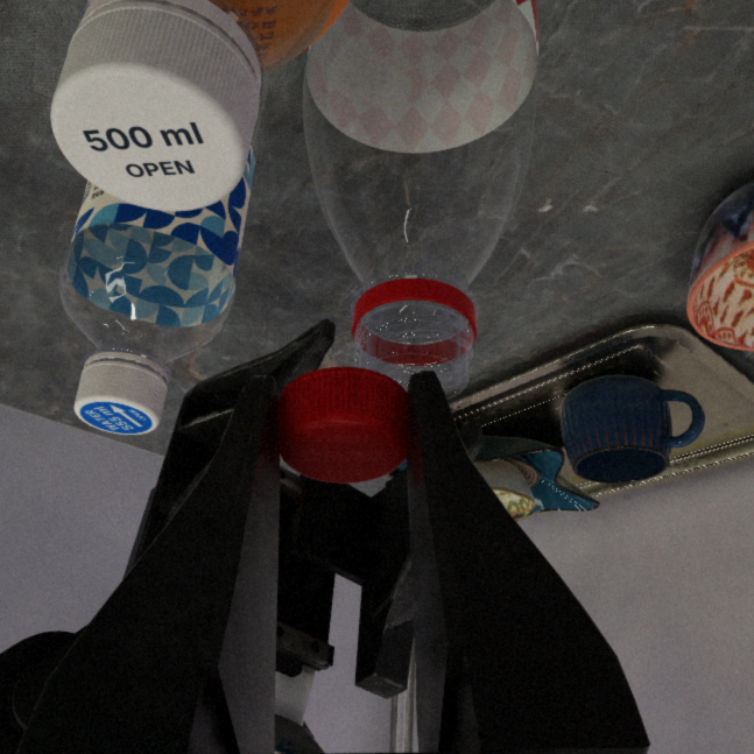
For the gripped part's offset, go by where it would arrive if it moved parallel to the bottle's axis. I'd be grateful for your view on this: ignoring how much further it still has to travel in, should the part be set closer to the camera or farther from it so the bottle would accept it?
closer
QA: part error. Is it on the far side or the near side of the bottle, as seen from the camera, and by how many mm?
Far side, 2.9 mm
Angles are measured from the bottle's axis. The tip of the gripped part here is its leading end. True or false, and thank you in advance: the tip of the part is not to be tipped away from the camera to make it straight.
True
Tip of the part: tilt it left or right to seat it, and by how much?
Right by 3°
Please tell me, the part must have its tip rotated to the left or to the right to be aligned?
To the right.
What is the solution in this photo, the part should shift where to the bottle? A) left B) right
B
